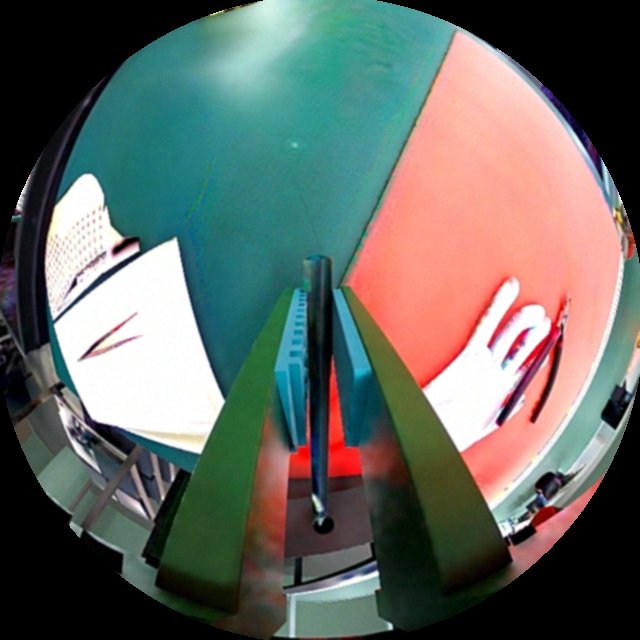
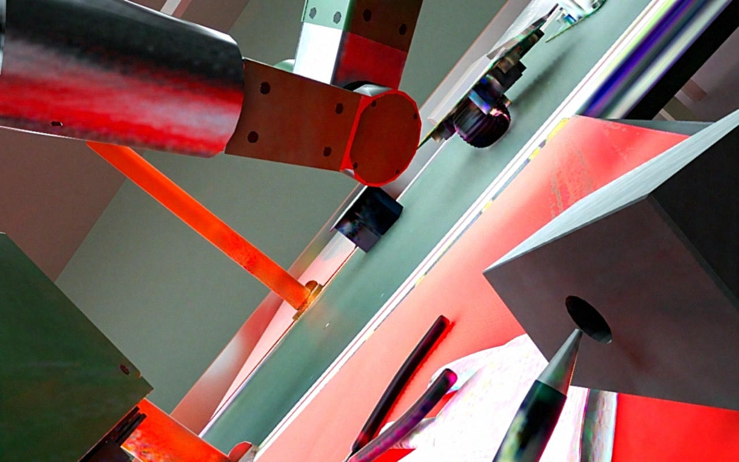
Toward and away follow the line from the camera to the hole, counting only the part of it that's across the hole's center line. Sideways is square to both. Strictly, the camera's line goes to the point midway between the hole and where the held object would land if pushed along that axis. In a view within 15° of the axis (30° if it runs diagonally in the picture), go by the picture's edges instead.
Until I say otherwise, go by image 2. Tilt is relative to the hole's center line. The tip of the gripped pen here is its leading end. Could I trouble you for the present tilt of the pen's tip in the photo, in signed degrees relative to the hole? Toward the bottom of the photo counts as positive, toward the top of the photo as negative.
-23°
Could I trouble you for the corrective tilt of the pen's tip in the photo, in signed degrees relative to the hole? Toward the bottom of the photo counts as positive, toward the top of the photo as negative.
+23°
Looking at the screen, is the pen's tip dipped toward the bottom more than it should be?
No
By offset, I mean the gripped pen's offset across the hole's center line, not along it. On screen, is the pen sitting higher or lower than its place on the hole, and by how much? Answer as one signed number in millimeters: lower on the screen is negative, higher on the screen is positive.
-0.7 mm
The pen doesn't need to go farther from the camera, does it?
Yes, it does.
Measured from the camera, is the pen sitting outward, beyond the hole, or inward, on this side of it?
Inward
